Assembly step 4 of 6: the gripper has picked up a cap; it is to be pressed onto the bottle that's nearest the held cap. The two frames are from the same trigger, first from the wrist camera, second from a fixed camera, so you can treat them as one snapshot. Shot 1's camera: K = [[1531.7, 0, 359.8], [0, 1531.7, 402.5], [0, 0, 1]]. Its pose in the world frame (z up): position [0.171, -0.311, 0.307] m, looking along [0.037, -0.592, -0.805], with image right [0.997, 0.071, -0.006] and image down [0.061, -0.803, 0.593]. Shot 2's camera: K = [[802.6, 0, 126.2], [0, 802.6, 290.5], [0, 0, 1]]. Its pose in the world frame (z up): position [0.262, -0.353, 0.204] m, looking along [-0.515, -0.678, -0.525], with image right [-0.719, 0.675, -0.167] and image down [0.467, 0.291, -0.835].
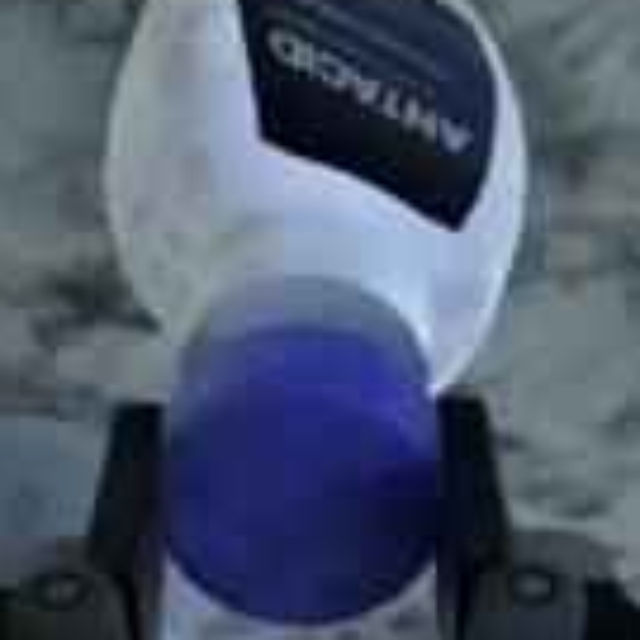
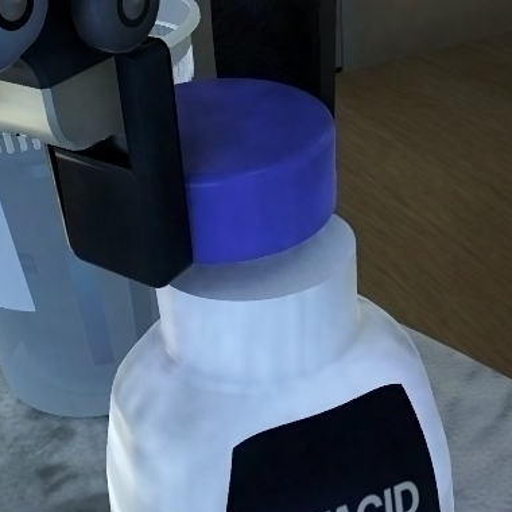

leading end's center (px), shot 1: [303, 449]
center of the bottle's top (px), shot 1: [303, 383]
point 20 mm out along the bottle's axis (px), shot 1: [297, 474]
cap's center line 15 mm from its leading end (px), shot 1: [301, 513]
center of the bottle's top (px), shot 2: [250, 243]
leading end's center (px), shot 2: [217, 201]
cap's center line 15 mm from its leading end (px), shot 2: [213, 122]
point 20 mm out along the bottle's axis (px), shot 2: [239, 136]
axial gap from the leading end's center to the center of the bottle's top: 7.1 mm
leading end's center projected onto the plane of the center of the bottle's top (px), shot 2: [222, 236]
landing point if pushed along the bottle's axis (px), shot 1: [305, 418]

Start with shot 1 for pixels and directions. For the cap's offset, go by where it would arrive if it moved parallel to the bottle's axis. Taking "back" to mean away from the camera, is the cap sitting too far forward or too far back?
too far back

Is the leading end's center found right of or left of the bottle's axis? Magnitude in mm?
right, 0.6 mm

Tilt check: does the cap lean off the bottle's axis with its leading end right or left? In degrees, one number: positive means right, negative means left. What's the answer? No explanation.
-1

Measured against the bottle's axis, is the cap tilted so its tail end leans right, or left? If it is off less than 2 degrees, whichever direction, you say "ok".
ok

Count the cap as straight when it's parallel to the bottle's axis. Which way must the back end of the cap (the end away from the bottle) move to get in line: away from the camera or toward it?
Away from the camera

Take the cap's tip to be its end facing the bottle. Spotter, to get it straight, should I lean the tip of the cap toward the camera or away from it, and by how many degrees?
Toward the camera, 5°

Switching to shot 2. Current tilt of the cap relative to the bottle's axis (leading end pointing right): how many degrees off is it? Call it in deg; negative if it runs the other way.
-3

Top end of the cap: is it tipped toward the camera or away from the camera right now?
toward

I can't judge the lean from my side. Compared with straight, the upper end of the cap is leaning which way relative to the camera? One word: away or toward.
toward
